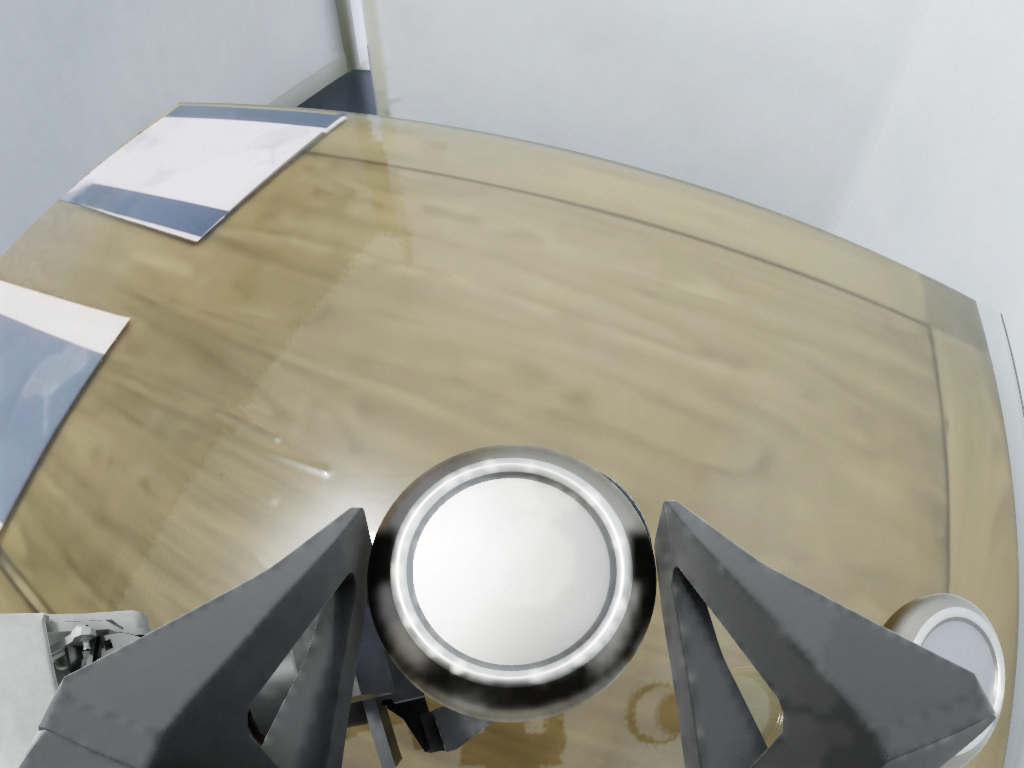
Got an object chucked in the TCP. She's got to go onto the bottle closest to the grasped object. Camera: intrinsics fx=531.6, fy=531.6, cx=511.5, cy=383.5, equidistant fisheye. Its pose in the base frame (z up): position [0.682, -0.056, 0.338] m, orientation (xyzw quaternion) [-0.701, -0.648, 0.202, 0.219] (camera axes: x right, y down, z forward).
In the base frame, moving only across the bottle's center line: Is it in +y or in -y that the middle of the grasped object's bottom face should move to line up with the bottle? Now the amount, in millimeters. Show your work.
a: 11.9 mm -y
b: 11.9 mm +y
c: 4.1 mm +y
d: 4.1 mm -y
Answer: Move right ≈ 10.7 mm, along [0.08, 1.00, 0.00]
Move down in the image ≈ -14.9 mm, along [1.00, -0.08, 0.00]
y: 10.7 × 1.0 + -14.9 × -0.08 = 11.9 mm
=> b
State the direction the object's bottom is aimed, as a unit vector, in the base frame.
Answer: [0.00, 0.01, -1.00]
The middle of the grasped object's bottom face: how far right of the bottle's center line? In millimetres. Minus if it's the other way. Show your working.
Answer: Bottom at [511, 580], bottle at [549, 550]
Gap along the axis ≈ 26.1 mm
Pushed straight on, it lands at [511, 602]
Its miss has a component of 38.9 px left
Scale that way ≈ 3.65 px/mm
Offset = 38.9 / 3.65 = 10.7 mm
=> -10.7
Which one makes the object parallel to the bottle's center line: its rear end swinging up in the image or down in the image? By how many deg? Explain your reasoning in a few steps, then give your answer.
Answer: Bottom at [511, 580]
10 mm back along its center line: [511, 569]
If it were straight, that would be at [511, 569]
The difference has a component of 0.1 px down in the image
At about 4.6 px/mm, that's 0.1 / 4.6 = 0.0 mm
Its rear end leans asin(0.0 / 10) = 0° that way
=> 0°
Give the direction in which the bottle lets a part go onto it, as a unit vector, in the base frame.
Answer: [0.00, 0.00, -1.00]
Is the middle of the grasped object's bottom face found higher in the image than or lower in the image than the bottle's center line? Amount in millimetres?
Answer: lower, 14.9 mm
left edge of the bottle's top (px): [443, 550]
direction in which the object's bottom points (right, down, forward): [0.01, 0.57, 0.82]
